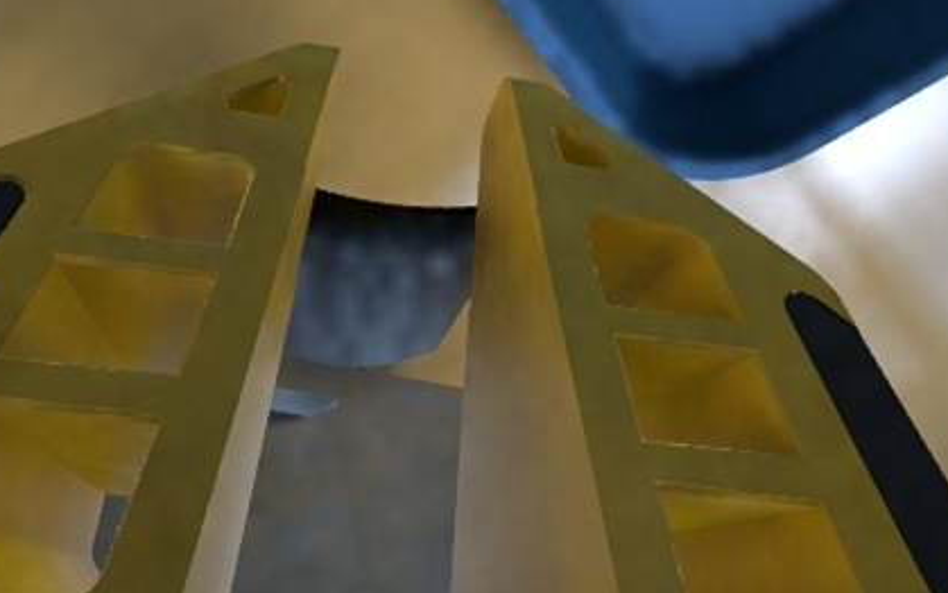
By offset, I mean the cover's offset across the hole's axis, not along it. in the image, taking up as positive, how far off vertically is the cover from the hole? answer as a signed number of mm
+6.4 mm
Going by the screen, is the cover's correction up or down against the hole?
The correction is down on the screen.
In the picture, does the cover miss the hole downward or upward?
It misses upward in the picture.
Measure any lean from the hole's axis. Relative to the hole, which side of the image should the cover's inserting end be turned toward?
Left
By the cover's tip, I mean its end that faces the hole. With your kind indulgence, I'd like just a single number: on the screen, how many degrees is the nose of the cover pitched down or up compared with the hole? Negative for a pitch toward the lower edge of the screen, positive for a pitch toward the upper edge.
-2°
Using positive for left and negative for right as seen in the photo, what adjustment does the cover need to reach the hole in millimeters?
+13.2 mm
